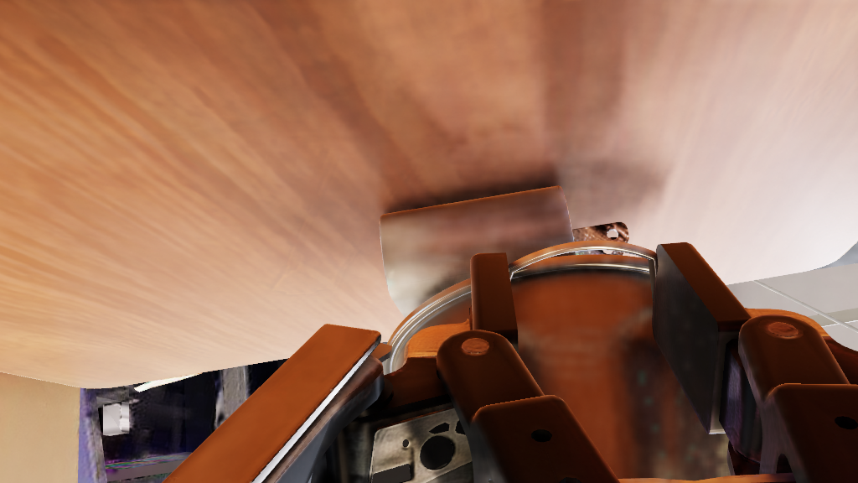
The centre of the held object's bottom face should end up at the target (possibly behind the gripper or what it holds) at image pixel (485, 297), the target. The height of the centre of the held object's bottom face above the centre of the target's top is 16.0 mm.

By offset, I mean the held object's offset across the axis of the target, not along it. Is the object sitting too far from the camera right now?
Yes
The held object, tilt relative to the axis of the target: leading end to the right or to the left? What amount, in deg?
Right, 2°
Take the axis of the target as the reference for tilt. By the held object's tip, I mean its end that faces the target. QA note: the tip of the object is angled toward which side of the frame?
Right
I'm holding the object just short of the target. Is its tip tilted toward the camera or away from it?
Away from the camera.
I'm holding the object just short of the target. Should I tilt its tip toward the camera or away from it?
Toward the camera.
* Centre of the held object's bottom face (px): (557, 357)
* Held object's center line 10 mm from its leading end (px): (562, 390)
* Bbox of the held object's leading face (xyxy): [383, 252, 737, 430]
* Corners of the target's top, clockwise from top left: (387, 297), (578, 268), (572, 297), (404, 322)
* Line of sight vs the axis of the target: 76°
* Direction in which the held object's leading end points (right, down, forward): [-0.04, -0.80, 0.60]
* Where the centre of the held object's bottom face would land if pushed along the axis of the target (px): (546, 300)
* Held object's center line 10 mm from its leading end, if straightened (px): (563, 393)
